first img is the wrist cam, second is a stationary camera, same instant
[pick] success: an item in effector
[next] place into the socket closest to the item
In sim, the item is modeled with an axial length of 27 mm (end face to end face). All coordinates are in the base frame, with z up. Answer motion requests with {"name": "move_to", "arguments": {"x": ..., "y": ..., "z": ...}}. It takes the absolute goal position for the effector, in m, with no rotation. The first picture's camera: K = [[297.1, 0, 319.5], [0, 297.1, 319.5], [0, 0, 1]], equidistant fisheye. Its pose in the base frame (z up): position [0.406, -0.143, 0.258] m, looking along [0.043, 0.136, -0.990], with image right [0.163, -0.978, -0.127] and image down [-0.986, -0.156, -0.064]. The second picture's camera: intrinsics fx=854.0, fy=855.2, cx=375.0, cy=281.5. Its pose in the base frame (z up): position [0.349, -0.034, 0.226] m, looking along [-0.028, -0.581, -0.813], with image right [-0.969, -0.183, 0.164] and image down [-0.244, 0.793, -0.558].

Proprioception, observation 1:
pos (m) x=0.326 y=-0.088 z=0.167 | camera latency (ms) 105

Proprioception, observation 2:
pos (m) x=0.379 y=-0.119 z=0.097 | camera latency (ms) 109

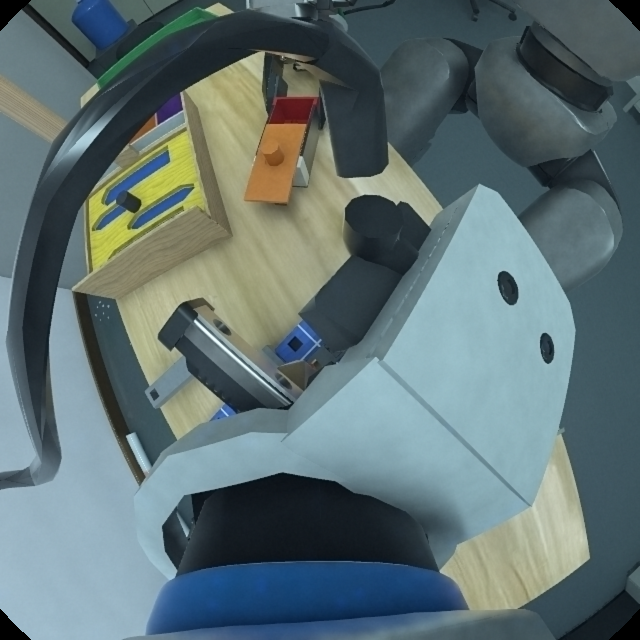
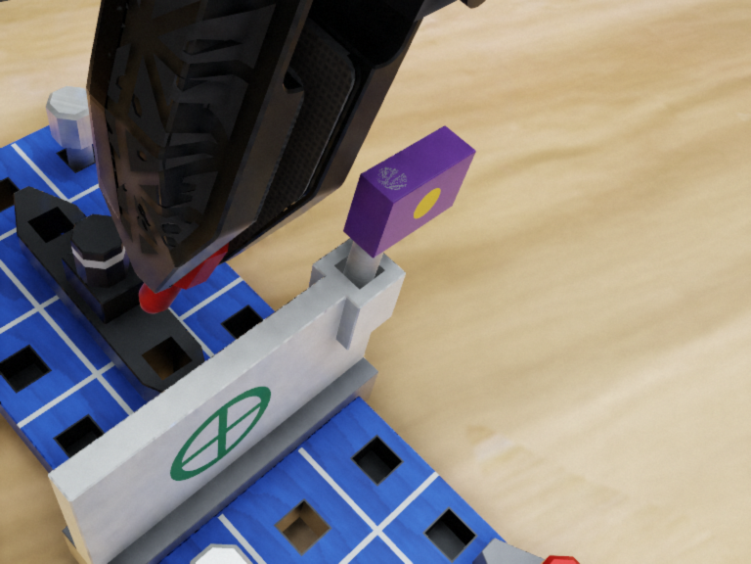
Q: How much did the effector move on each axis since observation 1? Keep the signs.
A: x=0.053 y=-0.031 z=-0.070
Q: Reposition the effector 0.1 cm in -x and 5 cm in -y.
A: {"name": "move_to", "arguments": {"x": 0.378, "y": -0.169, "z": 0.097}}
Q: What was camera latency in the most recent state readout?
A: 109 ms
